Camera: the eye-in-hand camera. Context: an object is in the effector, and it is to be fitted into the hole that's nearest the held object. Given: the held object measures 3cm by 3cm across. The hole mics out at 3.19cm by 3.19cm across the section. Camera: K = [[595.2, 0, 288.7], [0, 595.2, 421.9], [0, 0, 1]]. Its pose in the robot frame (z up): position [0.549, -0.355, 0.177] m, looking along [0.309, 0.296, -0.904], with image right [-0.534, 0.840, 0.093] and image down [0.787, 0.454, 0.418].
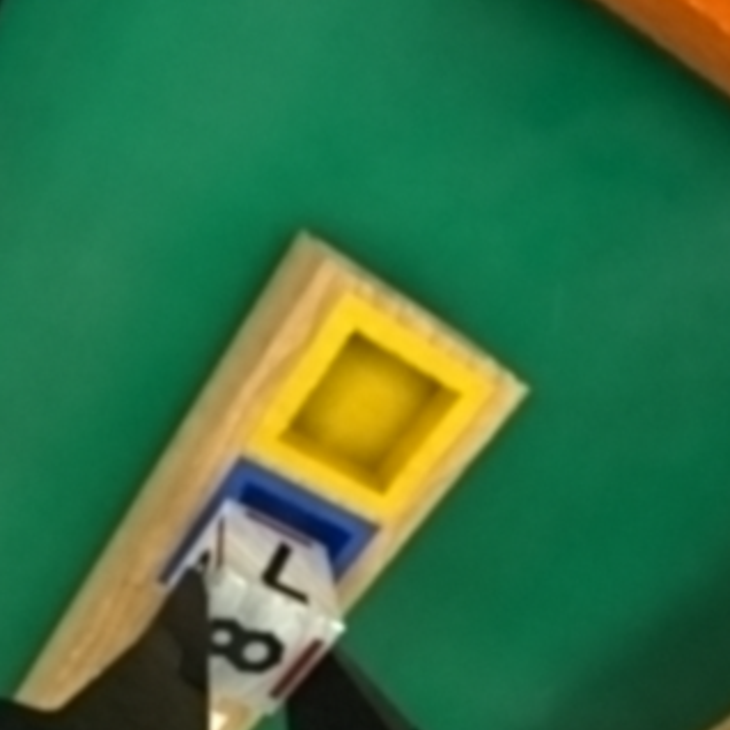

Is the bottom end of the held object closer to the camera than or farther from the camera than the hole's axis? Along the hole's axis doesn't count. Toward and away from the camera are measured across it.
Farther
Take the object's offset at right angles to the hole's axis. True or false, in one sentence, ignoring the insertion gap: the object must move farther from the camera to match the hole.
False, it must not move farther from the camera.
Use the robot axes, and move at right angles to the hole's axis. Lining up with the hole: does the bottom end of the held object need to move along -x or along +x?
-x
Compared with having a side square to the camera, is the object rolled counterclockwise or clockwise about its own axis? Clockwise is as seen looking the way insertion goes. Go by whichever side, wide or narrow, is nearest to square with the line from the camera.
Clockwise
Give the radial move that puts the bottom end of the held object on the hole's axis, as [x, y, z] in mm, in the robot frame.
[-4.9, 3.7, 0.0]
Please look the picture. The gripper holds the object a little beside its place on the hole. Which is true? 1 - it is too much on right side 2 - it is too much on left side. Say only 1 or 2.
2
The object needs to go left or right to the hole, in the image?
Right
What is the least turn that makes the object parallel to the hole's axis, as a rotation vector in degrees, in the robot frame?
[-1, 0, 0]
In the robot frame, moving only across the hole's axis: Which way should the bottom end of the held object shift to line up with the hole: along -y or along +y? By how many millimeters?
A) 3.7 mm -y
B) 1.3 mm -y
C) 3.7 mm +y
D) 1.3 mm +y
C
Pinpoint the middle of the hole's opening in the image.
x=268, y=554
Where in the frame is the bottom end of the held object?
x=247, y=564
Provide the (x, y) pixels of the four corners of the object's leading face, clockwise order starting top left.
x=227, y=497, x=325, y=547, x=265, y=624, x=169, y=581
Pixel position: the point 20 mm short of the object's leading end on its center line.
x=249, y=617
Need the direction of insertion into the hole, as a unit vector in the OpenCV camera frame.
[-0.09, -0.42, 0.90]
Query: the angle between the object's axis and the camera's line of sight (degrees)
37
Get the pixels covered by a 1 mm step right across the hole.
3.8
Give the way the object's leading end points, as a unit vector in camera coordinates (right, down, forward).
[-0.08, -0.40, 0.91]
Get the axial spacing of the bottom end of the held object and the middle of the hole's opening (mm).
1.0
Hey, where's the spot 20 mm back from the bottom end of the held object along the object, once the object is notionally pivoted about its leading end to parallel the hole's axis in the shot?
x=250, y=618
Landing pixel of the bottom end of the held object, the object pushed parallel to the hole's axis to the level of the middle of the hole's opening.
x=247, y=562
